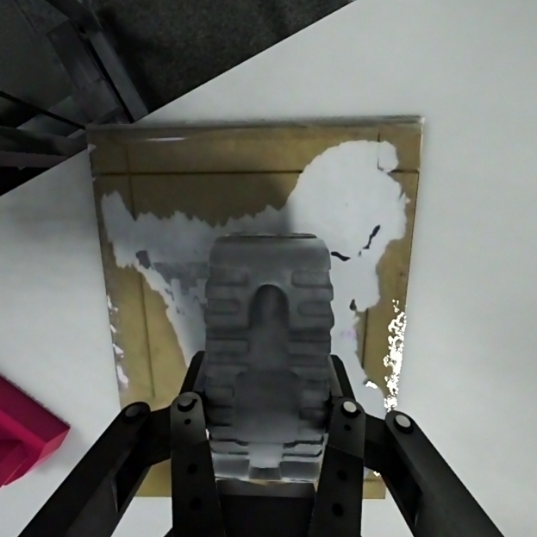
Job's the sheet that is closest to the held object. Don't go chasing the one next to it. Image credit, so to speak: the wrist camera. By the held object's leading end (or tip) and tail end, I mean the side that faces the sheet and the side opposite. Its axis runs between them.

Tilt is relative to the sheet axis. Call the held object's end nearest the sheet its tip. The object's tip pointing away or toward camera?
toward
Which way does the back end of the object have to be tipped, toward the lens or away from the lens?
Toward the lens
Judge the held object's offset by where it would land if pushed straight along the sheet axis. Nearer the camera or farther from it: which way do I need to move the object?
Farther from it.
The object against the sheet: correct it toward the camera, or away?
away
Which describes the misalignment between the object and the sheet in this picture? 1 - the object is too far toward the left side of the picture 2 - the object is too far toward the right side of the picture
2
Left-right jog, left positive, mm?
10.0 mm
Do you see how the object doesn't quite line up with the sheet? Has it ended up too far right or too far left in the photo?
It's ended up too far right.
